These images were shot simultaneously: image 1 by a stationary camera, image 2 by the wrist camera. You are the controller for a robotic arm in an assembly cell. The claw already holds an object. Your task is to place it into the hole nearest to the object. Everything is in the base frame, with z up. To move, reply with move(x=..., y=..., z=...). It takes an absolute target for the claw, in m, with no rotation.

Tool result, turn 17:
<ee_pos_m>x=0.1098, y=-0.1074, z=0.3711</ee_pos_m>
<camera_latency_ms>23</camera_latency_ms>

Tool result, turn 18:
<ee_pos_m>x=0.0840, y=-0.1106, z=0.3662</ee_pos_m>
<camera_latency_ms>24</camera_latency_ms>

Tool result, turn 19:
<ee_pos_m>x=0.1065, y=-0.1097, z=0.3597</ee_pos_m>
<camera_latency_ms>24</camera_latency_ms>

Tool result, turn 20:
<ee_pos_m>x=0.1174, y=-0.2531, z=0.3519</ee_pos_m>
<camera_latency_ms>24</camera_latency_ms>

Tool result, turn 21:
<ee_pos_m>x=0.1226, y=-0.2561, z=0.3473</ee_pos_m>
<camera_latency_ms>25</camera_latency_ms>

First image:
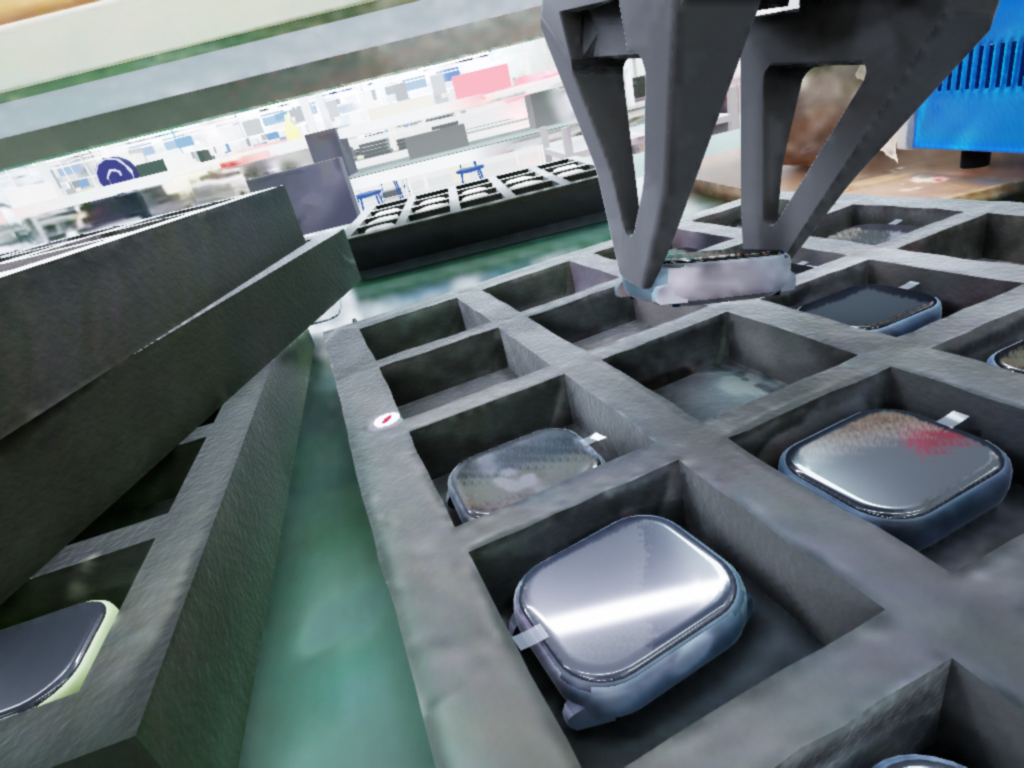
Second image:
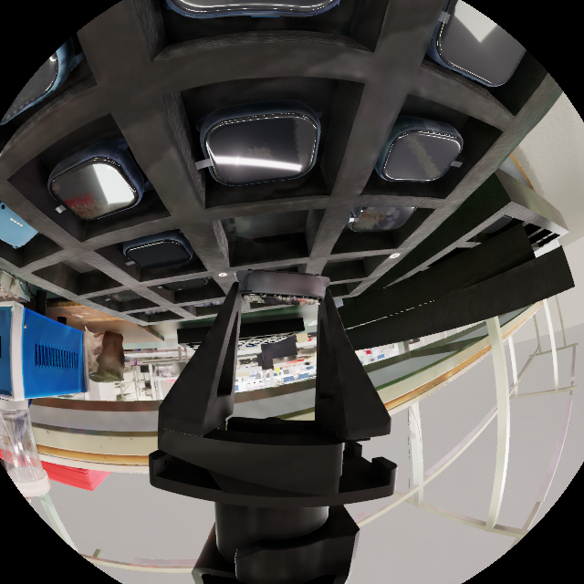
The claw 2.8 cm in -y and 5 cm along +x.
move(x=0.1726, y=-0.2841, z=0.3473)

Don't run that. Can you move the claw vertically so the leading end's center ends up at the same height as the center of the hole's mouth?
move(x=0.1226, y=-0.2561, z=0.3249)

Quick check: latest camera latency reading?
25 ms
